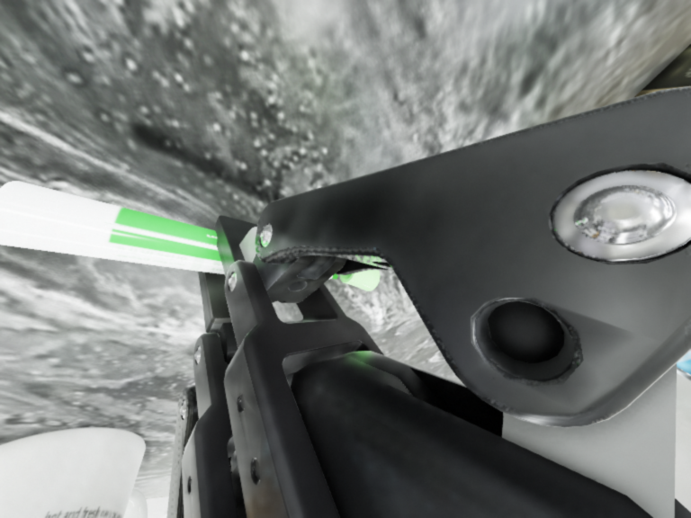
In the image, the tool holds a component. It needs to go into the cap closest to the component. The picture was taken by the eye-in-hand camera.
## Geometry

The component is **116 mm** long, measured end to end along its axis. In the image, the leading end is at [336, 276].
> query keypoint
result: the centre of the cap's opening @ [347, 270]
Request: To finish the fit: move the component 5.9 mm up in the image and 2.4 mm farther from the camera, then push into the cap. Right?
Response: Not yet. Swing the component's back end 5° up in the image and 10° farther from the camera, pivoting on its leading end. Then make that move, and slide it straight in.
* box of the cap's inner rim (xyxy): [341, 261, 353, 279]
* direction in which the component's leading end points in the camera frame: [0.70, 0.20, 0.69]
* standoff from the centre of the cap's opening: 8.2 mm
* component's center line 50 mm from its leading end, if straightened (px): [257, 250]
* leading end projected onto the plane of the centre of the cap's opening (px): [346, 279]
